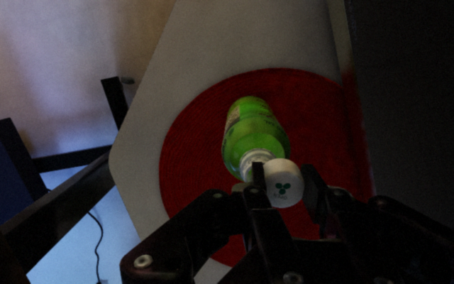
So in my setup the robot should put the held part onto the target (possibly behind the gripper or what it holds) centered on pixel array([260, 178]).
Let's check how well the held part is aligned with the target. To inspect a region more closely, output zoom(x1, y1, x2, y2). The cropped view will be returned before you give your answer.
zoom(200, 100, 330, 230)
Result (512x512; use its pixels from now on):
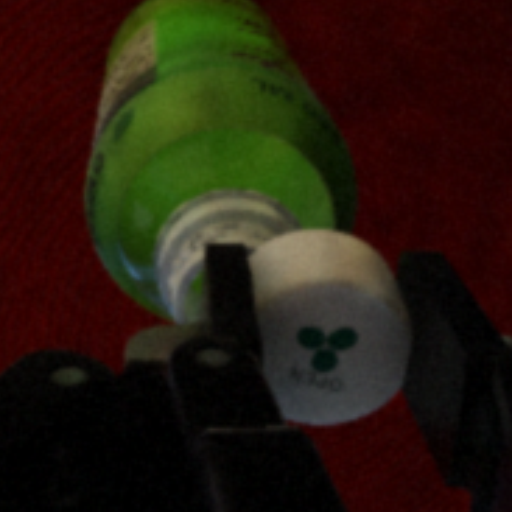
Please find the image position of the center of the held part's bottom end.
(311, 299)
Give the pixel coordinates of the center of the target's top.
(239, 307)
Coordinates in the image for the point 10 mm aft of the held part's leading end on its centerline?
(318, 330)
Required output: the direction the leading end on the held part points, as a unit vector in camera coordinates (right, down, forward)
[0.06, -0.42, 0.91]
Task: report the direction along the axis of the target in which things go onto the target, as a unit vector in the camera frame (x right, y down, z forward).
[0.04, -0.32, 0.95]
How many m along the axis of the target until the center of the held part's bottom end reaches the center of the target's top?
0.0053 m
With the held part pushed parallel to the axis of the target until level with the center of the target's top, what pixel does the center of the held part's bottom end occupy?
(306, 286)
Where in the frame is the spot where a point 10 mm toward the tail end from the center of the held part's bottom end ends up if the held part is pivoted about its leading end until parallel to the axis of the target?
(320, 325)
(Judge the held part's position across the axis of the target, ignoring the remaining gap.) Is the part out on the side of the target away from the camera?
No
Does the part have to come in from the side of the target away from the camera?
No
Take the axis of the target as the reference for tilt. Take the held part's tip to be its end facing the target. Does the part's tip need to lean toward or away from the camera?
It needs to lean away from the camera.
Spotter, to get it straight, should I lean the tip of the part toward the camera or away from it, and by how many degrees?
Away from the camera, 6°
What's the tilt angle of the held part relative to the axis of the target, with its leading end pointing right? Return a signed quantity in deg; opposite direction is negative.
2
